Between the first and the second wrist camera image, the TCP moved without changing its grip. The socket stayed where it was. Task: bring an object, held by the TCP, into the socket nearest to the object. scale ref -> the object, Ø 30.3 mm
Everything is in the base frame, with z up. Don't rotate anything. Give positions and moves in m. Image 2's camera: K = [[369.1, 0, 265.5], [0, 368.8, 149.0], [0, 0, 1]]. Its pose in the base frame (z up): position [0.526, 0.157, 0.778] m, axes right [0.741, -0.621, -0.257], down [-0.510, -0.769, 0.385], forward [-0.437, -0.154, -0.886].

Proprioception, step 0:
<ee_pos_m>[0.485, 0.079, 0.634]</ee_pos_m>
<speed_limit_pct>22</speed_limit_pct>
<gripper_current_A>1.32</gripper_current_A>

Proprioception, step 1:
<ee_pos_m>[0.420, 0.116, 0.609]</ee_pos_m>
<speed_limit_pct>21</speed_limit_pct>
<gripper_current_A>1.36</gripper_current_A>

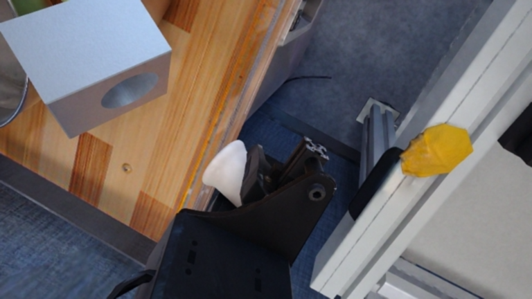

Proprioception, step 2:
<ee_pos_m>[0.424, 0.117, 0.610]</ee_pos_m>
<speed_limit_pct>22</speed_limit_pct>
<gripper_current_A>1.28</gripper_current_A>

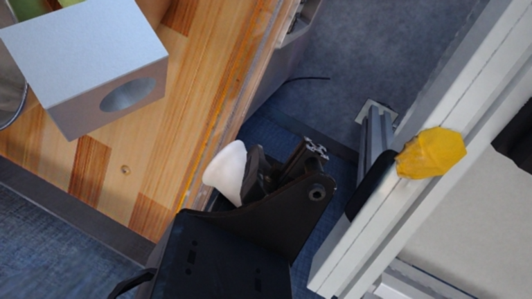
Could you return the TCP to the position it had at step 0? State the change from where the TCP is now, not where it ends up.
[0.061, -0.038, 0.024]
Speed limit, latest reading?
22%
